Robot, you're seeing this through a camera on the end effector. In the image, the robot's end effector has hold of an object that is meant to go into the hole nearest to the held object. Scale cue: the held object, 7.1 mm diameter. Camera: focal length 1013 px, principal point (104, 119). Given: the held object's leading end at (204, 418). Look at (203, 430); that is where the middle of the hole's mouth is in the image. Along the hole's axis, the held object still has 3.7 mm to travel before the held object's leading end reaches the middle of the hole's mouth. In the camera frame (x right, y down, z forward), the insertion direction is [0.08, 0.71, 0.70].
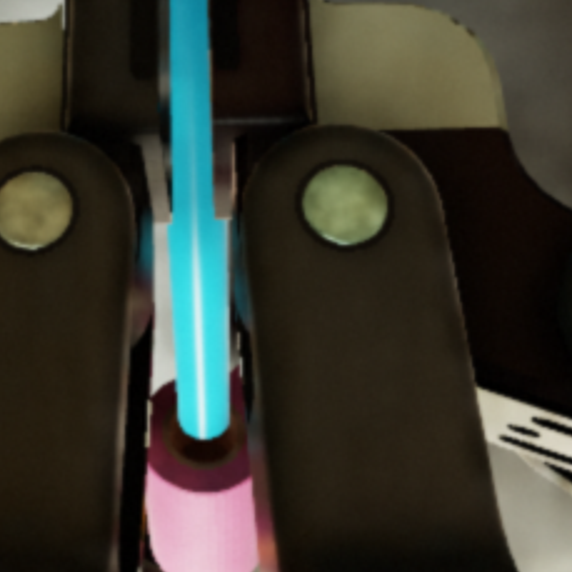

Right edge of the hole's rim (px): (238, 430)
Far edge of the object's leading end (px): (203, 397)
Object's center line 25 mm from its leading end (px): (199, 299)
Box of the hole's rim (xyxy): [168, 399, 238, 463]
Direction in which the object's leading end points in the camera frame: [0.08, 0.78, 0.62]
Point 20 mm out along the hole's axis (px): (200, 355)
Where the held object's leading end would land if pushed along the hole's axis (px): (204, 431)
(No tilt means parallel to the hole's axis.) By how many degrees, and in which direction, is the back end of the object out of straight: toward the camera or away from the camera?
7°, away from the camera
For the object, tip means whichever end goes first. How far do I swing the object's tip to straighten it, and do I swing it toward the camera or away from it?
7°, away from the camera
